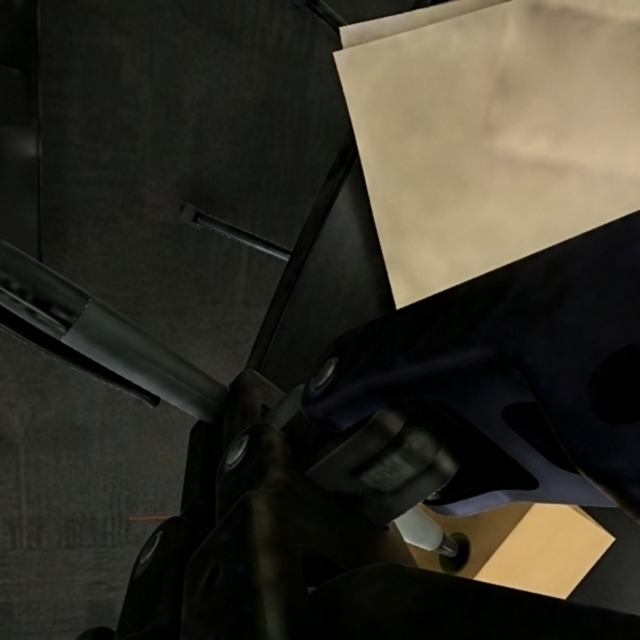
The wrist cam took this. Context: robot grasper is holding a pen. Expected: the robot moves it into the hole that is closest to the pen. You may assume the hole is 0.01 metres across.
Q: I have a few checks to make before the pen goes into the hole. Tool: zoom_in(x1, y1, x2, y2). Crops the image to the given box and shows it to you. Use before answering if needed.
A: zoom_in(370, 480, 510, 620)
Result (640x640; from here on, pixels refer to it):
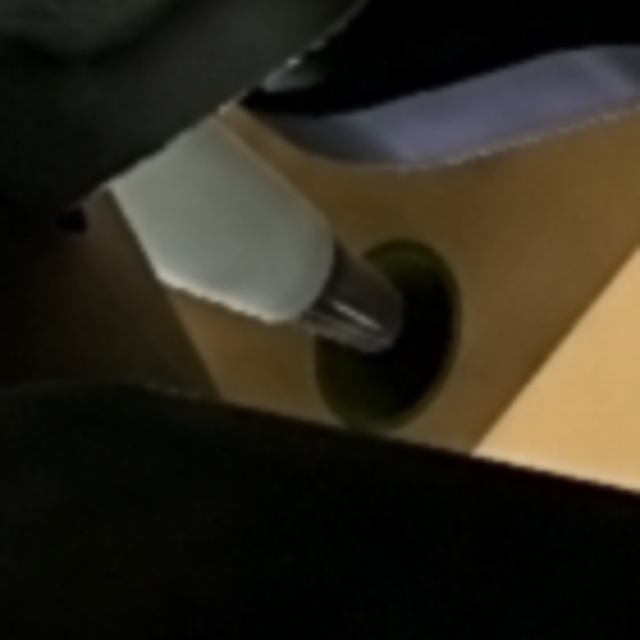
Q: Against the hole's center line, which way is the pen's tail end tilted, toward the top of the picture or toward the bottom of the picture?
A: Up
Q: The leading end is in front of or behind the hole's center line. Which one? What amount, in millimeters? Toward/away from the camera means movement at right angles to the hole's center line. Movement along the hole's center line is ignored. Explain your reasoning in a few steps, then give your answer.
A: Leading end at (380, 319), hole at (386, 334)
Gap along the axis ≈ 2.5 mm
Pushed straight in, it lands at (409, 336)
Its miss has a component of 21.3 px toward the viewer
Scale that way ≈ 12.58 px/mm
Offset = 21.3 / 12.58 = 1.7 mm
So: 1.7 mm in front
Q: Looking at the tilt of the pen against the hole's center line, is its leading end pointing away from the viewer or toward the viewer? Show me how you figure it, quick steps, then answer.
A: If it were straight, the pen would be seen about 46° from end-on
It's seen about 44° from end-on
Its tail end leans 46 - 44 = 2° toward the viewer, so its leading end points away from the viewer
So: Away
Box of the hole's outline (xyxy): [323, 251, 452, 421]
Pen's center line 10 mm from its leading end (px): (269, 251)
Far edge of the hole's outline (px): (333, 304)
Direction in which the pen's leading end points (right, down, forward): [0.73, 0.56, 0.39]
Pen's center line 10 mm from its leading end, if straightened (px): (263, 253)
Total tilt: 3°
